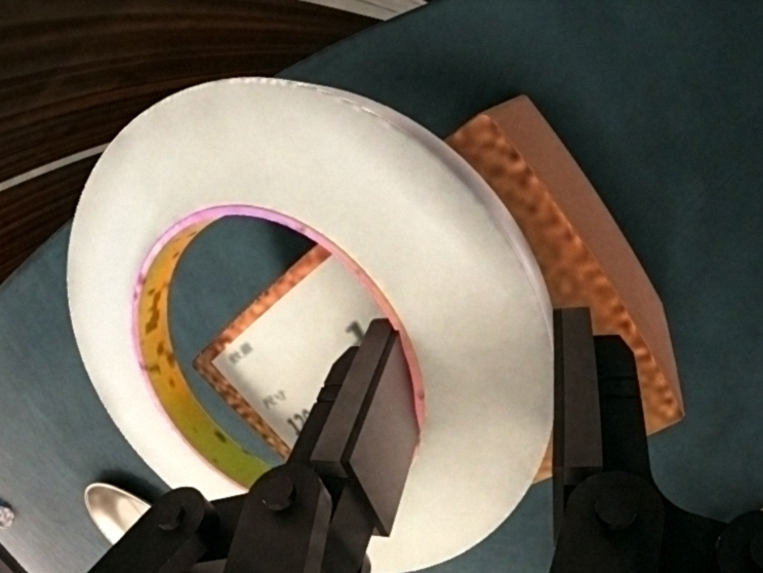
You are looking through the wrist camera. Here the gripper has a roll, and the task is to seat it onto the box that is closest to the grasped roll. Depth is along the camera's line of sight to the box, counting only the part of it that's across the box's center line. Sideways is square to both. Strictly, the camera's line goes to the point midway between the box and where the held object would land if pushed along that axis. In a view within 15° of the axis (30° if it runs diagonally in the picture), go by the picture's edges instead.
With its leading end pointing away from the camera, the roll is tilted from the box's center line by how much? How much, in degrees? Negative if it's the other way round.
4.1

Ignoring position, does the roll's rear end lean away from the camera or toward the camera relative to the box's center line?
toward

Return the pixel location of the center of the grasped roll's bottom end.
(289, 362)

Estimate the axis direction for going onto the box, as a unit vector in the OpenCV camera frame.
[0.33, -0.58, 0.75]

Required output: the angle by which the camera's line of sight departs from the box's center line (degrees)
39.6°

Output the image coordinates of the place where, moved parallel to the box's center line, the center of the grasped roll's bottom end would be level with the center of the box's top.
(310, 337)

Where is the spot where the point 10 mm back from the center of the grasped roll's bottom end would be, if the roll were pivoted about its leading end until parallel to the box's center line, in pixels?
(269, 386)
